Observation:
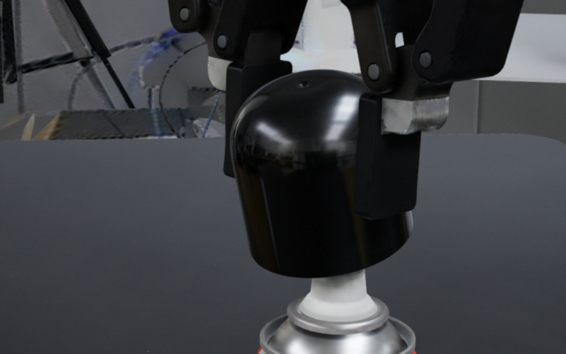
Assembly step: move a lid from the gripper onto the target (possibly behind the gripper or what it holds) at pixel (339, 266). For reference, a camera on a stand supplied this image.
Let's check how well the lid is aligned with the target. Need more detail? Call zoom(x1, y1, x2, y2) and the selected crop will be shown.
zoom(190, 20, 500, 330)
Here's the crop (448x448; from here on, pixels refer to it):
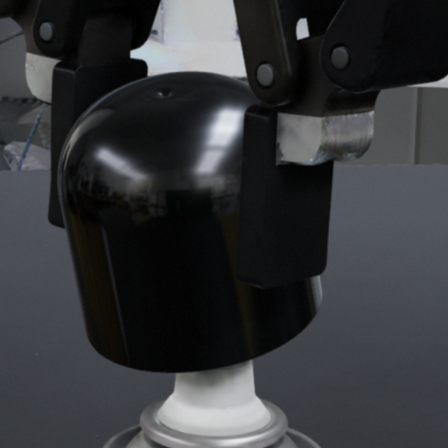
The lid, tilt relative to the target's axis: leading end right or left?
right
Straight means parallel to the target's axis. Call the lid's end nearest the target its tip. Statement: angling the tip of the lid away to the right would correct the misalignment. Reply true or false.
false
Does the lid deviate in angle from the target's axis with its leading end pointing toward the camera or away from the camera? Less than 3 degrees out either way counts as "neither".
away
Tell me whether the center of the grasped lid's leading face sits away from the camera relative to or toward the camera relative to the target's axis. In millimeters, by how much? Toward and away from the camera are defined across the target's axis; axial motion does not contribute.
away, 3.2 mm
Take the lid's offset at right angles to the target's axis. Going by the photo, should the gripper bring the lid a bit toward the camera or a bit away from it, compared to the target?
A bit toward the camera, 3.2 mm.
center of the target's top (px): (215,356)
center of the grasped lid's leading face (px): (203,310)
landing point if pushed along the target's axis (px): (202,351)
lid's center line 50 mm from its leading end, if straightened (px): (207,87)
